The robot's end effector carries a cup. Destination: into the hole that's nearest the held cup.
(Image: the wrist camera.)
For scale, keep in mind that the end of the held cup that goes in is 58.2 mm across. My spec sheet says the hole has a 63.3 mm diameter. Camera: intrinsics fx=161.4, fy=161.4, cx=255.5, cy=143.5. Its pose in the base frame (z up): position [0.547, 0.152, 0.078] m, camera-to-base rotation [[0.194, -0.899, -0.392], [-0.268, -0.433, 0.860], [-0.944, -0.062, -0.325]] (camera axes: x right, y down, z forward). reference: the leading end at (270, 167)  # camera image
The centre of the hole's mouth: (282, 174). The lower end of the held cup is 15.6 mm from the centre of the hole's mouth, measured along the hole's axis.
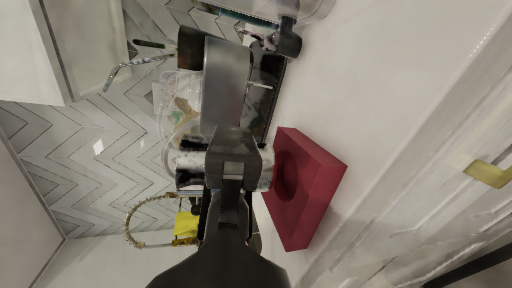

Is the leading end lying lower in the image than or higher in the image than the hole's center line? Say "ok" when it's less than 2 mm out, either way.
higher
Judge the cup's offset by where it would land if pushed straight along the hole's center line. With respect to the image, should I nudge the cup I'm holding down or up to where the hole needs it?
down
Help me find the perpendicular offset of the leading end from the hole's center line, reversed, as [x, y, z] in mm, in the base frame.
[-5.9, -7.3, 0.0]
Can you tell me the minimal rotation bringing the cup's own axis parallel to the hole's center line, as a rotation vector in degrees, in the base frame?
[7, 3, 0]
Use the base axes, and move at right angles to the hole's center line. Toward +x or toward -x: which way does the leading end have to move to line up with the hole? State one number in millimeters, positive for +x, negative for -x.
-5.9
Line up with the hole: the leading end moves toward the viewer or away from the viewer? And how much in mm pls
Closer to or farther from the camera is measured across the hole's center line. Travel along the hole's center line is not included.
Unclear from this view: probably between 4.0 mm toward and 7.0 mm away. A closer look or another angle would help.
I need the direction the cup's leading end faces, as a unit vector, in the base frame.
[0.05, -0.11, -0.99]
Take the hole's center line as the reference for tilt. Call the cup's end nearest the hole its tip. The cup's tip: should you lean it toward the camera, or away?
away
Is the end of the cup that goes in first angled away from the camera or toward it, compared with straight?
toward
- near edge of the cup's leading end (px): (277, 166)
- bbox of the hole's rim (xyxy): [272, 149, 297, 202]
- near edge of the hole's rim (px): (297, 175)
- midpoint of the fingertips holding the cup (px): (228, 159)
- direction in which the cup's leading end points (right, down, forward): [0.98, 0.06, 0.20]
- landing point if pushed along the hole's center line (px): (281, 167)
